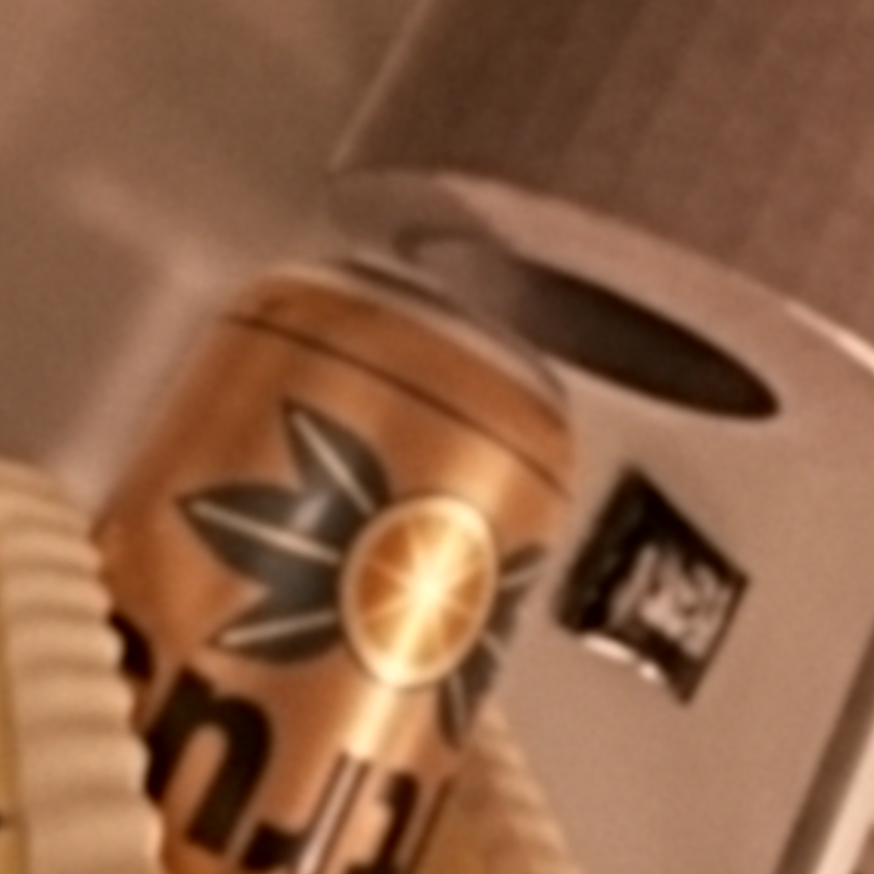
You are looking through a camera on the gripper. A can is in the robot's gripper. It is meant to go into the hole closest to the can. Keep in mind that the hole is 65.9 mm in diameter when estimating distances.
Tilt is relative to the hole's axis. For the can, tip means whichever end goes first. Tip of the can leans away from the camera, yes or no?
Yes

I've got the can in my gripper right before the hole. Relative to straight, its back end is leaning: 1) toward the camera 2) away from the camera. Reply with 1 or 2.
1

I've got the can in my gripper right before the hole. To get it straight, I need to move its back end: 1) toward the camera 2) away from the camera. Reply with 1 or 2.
2

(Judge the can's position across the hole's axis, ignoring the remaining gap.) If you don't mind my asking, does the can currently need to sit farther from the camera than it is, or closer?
farther

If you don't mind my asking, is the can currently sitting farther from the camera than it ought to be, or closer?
closer

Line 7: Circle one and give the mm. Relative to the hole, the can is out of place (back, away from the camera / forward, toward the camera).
Forward, toward the camera, 7.2 mm

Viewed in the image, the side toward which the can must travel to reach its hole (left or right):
Right

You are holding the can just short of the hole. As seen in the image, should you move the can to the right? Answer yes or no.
Yes

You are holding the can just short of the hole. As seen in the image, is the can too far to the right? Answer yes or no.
No
